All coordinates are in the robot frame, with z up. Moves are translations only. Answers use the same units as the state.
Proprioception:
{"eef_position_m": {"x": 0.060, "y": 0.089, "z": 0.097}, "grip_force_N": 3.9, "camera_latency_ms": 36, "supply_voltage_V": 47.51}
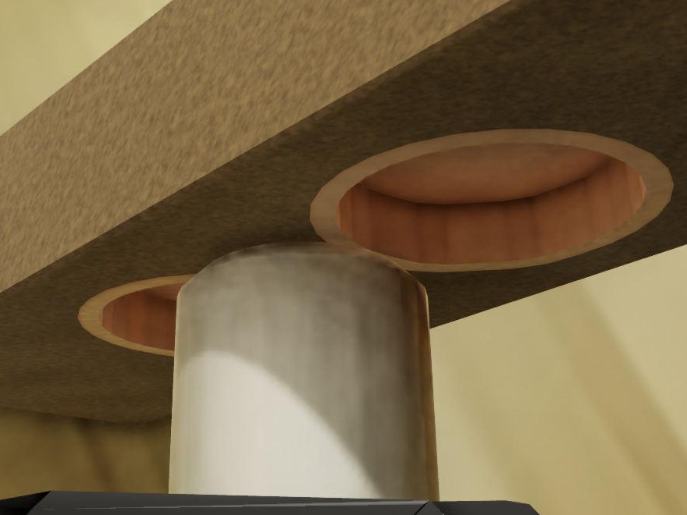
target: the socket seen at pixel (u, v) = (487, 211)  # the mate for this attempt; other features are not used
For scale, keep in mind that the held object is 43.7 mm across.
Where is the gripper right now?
{"x": 0.060, "y": 0.089, "z": 0.097}
